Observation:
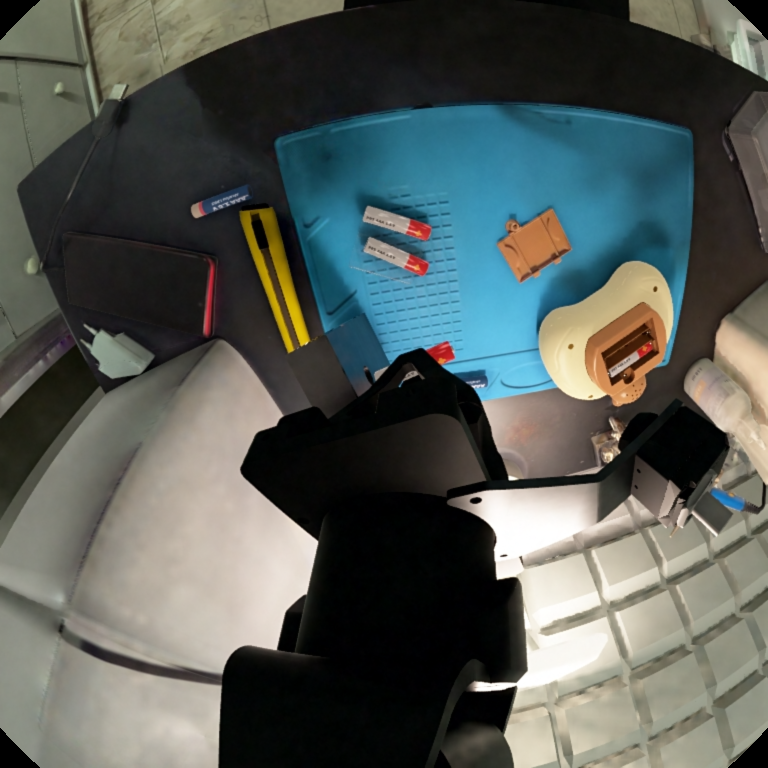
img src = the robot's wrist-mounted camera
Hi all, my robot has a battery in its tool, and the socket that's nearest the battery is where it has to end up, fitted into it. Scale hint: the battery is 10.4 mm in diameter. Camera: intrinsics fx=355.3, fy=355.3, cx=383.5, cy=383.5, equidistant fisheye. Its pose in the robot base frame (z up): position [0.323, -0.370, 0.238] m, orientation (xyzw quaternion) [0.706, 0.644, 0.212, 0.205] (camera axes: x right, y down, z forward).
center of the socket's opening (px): [368, 375]
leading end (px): [378, 381]
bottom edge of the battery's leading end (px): [382, 390]
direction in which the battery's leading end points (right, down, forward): [-0.90, 0.39, 0.22]
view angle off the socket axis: 75°
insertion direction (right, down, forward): [-0.89, 0.39, 0.23]
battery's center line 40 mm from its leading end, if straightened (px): [446, 351]
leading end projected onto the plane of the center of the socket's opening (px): [373, 383]

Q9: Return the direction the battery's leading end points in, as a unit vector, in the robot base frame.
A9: [0.37, -0.93, 0.00]

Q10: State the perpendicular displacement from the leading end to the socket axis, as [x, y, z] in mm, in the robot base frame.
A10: [-4.6, -1.9, -1.1]

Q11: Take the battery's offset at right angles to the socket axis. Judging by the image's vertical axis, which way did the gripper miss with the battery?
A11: Down

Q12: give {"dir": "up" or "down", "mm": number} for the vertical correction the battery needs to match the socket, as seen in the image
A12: {"dir": "up", "mm": 5}

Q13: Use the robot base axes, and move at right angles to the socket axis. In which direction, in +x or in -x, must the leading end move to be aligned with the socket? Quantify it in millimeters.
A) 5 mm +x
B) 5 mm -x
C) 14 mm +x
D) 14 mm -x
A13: B

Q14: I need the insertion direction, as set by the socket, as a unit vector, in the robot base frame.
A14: [0.38, -0.93, 0.00]
